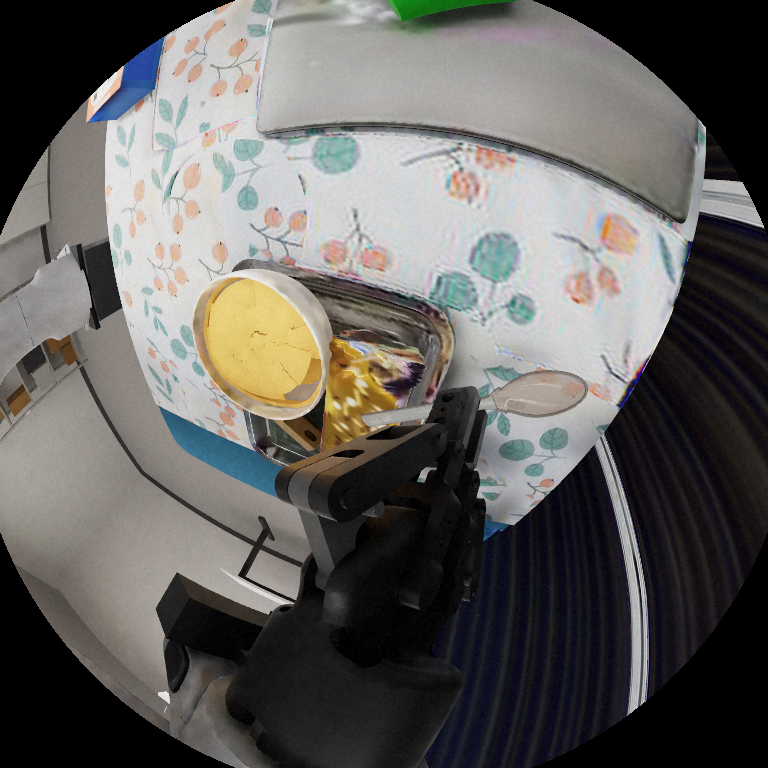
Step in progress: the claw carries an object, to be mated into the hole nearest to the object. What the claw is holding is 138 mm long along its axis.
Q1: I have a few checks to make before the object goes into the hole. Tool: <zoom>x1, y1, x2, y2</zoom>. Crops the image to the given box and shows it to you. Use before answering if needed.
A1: <zoom>280, 340, 440, 500</zoom>
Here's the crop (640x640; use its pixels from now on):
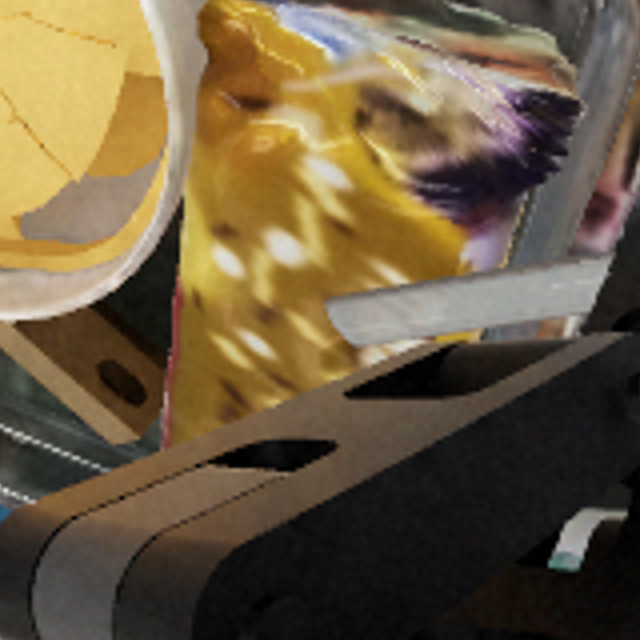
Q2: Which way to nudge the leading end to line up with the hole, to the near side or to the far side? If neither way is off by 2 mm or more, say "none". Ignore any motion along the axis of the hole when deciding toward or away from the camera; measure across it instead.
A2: none
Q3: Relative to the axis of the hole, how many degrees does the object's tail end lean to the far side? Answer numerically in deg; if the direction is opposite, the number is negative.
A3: 16
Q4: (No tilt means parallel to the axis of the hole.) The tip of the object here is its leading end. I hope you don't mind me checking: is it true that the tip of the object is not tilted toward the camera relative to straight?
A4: No
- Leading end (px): (337, 323)
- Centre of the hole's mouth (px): (122, 382)
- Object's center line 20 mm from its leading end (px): (434, 311)
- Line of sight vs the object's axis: 50°
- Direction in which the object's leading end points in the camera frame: [-0.80, 0.17, 0.57]
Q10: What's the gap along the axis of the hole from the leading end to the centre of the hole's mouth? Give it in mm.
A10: Can't tell exactly at this size: roughly 90 to 118 mm. A closer look would help.
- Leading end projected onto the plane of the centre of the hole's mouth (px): (126, 391)
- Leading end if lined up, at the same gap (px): (332, 310)
